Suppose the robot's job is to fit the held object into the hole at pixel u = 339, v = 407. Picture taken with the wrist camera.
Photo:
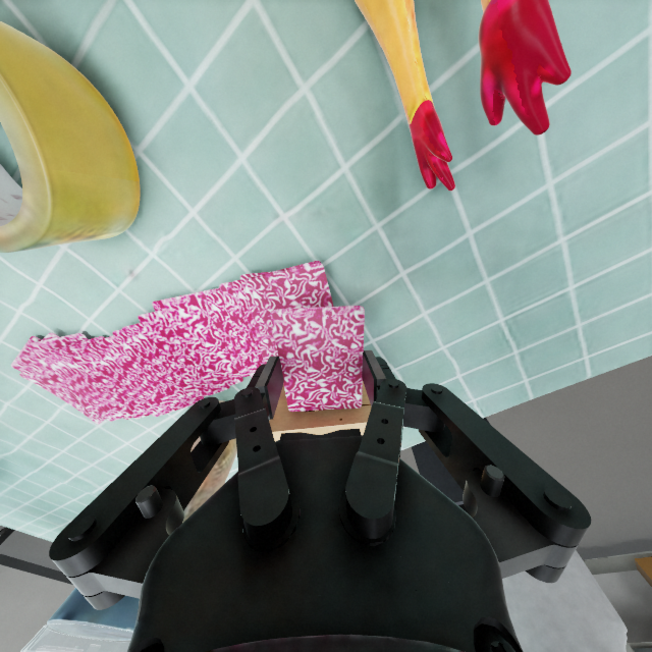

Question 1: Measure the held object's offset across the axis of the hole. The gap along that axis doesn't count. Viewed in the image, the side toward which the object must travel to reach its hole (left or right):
Right
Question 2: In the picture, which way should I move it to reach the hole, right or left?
right
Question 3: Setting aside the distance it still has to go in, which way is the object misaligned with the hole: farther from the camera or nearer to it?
Nearer
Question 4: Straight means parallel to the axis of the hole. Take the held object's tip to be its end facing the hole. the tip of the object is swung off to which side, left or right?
left
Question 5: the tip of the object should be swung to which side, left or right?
right
